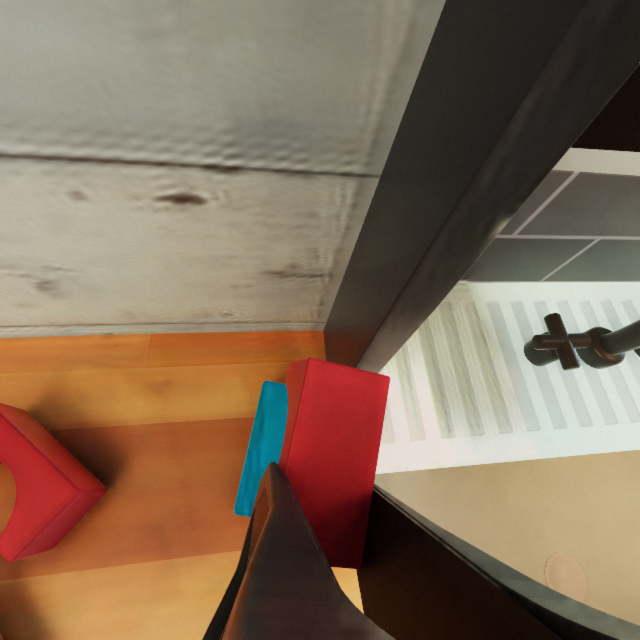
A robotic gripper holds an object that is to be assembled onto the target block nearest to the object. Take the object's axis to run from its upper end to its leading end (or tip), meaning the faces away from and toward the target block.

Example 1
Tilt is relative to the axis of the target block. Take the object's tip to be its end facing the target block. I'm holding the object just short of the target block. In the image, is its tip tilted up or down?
Up
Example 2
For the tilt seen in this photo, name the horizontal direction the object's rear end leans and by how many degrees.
Right, 9°
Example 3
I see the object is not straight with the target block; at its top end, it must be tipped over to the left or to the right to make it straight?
It must be tipped to the left.
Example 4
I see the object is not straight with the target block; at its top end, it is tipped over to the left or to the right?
It is tipped to the right.
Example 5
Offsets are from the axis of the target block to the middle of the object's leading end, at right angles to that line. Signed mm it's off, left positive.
-9.7 mm
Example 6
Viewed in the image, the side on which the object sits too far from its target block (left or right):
Right
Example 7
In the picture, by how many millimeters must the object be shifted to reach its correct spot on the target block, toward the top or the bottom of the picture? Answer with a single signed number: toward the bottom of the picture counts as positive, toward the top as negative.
-1.1 mm
